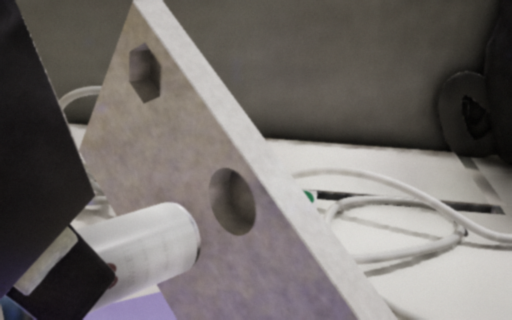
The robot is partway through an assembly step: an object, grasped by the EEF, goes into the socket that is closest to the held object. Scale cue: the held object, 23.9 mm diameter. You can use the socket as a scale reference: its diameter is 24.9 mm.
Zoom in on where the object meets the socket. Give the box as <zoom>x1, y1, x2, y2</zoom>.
<zoom>40, 90, 270, 320</zoom>
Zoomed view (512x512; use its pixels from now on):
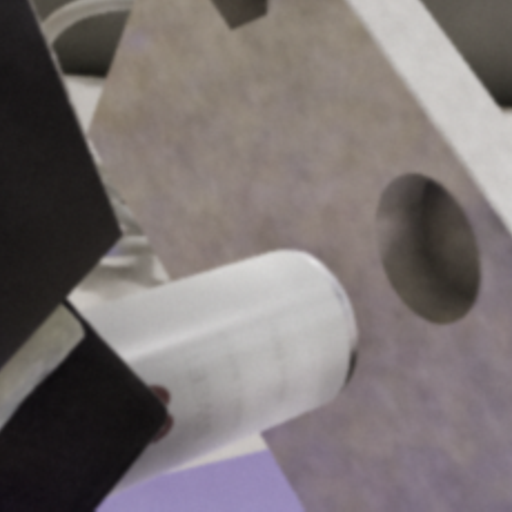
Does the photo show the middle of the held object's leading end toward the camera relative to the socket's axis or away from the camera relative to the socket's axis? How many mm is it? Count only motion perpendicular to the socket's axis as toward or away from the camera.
5 mm away
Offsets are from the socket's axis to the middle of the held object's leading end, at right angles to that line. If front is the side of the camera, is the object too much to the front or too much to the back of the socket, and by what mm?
Too much to the back, 5 mm.
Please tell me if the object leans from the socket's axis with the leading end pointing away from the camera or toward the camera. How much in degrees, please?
5 degrees away
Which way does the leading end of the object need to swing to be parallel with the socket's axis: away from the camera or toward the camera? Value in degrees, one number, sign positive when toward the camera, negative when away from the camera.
+5
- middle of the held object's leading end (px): [310, 323]
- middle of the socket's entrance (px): [425, 249]
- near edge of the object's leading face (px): [356, 306]
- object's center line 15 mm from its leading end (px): [229, 352]
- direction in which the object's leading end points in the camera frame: [0.66, -0.18, 0.73]
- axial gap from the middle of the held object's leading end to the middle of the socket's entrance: 22 mm
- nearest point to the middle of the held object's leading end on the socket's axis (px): [316, 288]
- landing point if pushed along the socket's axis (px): [417, 282]
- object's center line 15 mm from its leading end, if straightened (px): [225, 355]
